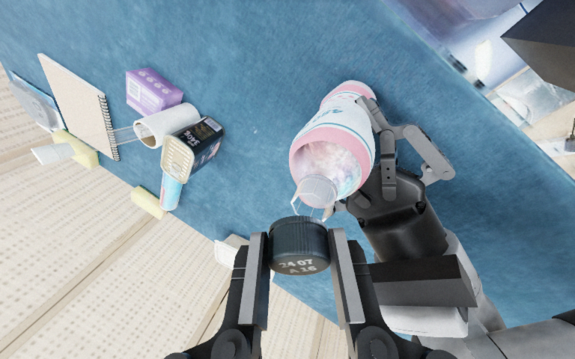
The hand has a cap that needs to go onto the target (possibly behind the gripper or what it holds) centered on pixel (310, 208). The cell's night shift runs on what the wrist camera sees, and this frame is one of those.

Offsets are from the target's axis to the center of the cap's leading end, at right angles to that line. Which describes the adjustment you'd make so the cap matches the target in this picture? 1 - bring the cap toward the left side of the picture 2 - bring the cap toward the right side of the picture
2

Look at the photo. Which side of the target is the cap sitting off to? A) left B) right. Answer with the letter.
A

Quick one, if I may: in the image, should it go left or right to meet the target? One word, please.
right

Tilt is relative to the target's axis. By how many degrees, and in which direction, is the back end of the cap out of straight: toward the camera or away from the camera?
6°, away from the camera

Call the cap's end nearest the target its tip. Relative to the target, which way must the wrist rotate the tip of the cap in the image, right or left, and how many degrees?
Right, 21 degrees

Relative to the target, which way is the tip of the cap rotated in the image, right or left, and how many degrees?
Left, 21 degrees
